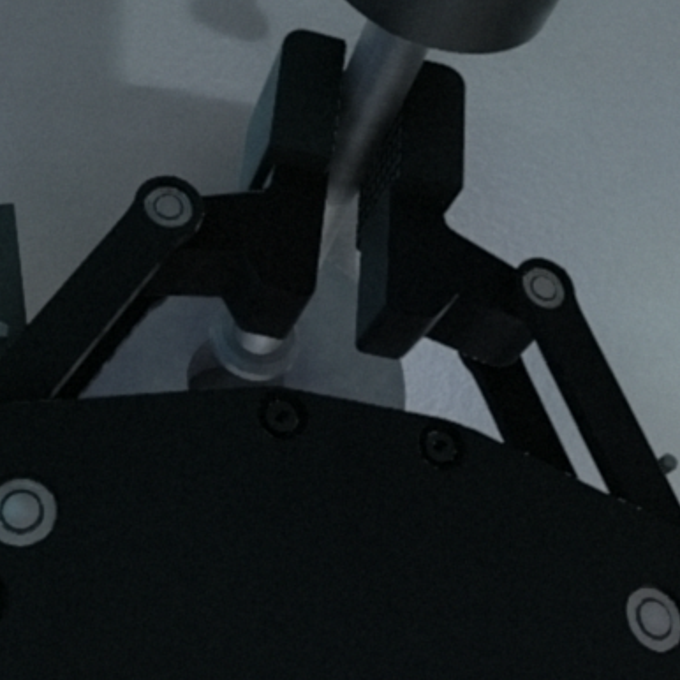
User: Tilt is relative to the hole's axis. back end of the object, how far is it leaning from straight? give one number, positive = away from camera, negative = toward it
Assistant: +9°

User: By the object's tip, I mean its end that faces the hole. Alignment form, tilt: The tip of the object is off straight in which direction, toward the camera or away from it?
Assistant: The tip is off straight by 9° toward the camera.

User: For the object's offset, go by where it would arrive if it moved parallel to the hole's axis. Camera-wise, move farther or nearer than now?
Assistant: Nearer

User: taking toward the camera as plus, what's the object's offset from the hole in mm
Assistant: -0.8 mm

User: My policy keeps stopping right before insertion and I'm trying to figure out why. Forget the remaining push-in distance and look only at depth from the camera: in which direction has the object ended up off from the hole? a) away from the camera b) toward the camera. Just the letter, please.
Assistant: a

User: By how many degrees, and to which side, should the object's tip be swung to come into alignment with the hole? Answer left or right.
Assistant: 2 degrees, right
